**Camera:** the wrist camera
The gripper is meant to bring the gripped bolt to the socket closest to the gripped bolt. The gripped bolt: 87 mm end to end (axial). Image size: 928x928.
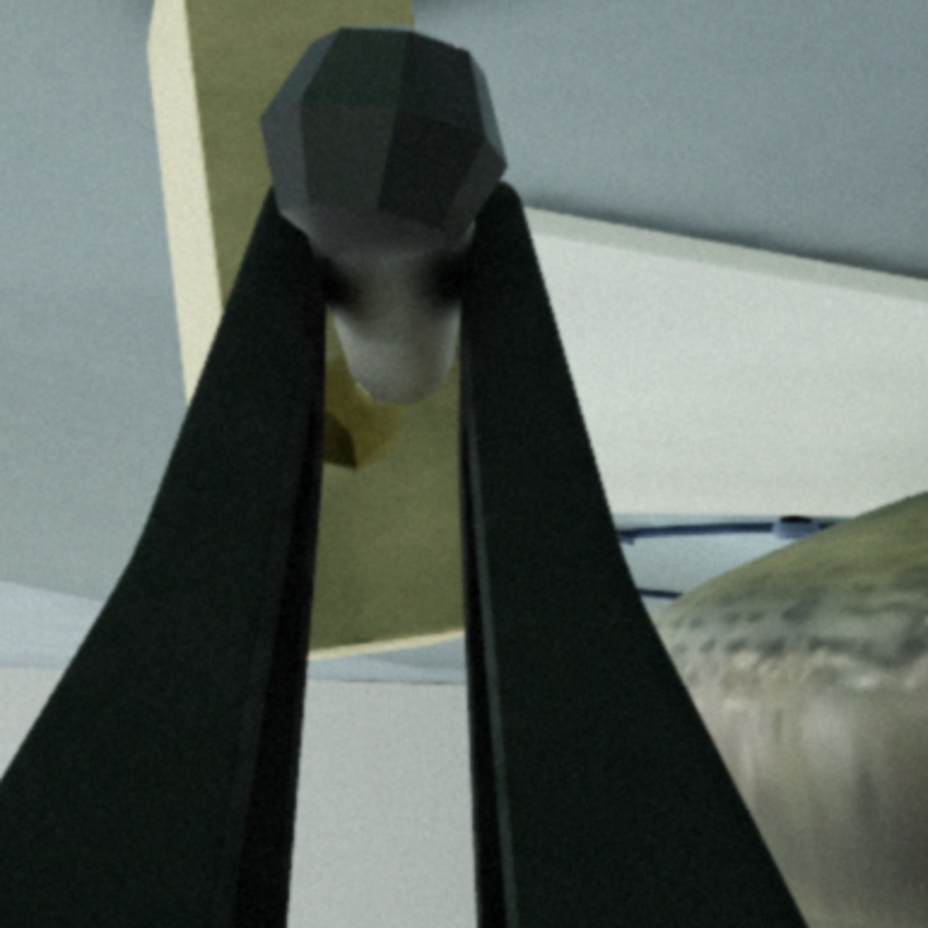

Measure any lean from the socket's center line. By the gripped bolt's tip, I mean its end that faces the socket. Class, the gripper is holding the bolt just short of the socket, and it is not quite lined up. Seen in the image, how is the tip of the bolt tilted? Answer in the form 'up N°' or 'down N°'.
up 5°
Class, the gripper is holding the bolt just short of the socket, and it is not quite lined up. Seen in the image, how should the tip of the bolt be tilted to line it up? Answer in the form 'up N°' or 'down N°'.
down 5°
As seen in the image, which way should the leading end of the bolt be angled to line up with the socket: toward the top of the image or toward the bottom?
bottom
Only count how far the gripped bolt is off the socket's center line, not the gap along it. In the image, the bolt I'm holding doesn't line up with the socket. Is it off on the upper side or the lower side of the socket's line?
upper
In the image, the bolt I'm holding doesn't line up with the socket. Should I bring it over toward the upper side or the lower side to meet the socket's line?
lower
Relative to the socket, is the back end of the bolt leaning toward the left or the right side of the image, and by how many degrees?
Toward the left side, 13 degrees
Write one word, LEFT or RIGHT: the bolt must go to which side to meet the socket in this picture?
LEFT
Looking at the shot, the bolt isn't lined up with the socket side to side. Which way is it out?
Right
